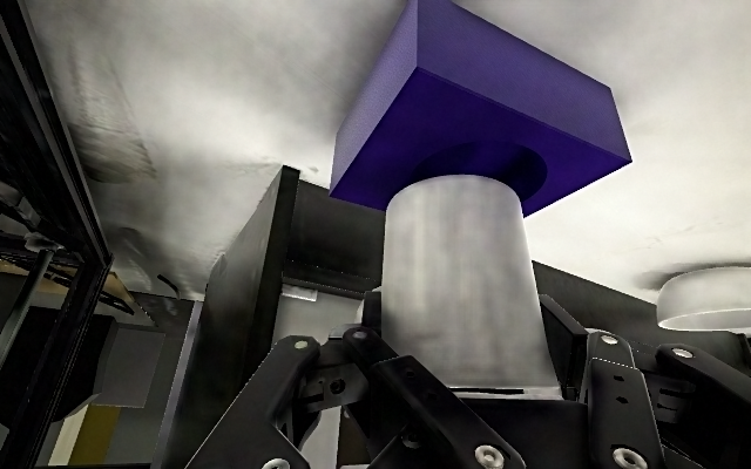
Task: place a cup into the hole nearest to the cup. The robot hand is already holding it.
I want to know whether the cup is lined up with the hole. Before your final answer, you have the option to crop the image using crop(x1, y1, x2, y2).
crop(340, 30, 730, 420)
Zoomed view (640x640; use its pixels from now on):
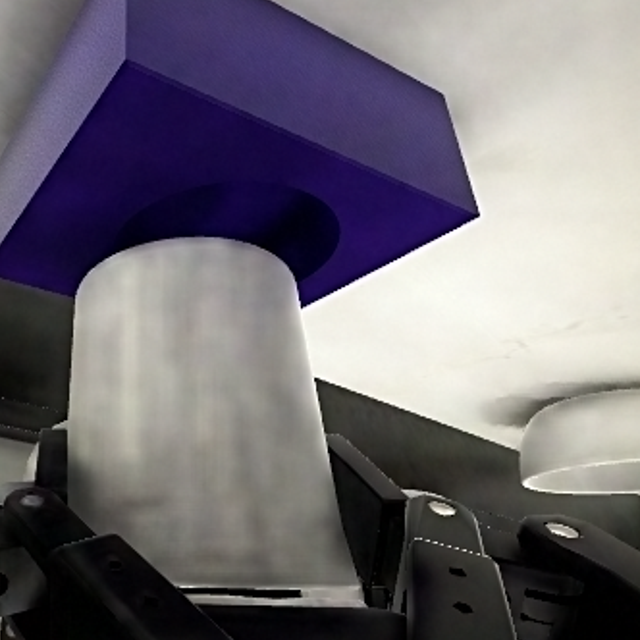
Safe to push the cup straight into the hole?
Not yet. Swing the cup's tail end 2 degrees towards the camera, pivoting on its leading end. Move the cup 12.2 mm right. Then guide it straight in.
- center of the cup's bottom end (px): (180, 286)
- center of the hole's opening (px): (220, 252)
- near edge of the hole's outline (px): (220, 182)
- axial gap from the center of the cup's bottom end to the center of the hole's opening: 10.8 mm
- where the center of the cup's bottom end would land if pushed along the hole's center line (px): (179, 256)
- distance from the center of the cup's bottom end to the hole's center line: 12.2 mm
